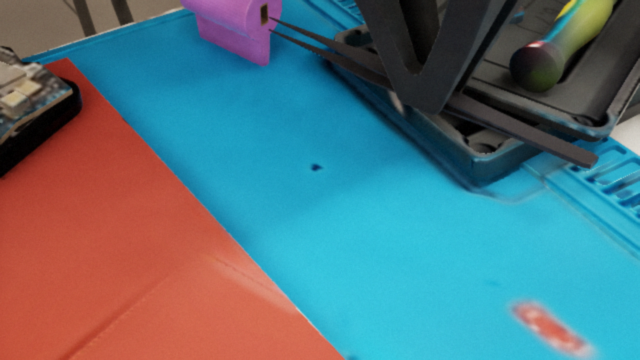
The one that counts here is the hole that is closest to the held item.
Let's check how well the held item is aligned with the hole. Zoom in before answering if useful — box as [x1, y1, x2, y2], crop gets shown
[250, 0, 350, 100]
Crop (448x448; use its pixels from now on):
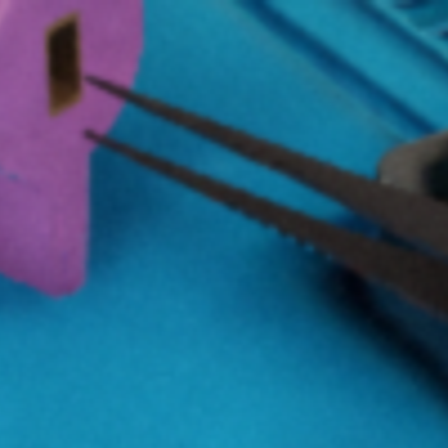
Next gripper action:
Roll the held item 8° counterclockwise, as seen from its tail end. Move the held item 2 mm toward the top of the picture and 1 mm to the near side. Then slide it straight in.
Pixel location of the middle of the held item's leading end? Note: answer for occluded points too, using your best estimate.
(85, 105)
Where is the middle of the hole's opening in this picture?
(63, 64)
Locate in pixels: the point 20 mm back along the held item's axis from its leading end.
(277, 186)
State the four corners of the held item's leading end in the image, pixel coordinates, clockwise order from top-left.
(83, 76), (90, 73), (88, 134), (81, 137)
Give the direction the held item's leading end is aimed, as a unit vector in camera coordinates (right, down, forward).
[-0.77, -0.41, 0.49]
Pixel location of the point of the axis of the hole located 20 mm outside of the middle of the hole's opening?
(256, 147)
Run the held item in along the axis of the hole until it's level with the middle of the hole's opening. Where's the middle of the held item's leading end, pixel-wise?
(62, 95)
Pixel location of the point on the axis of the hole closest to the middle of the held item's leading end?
(87, 74)
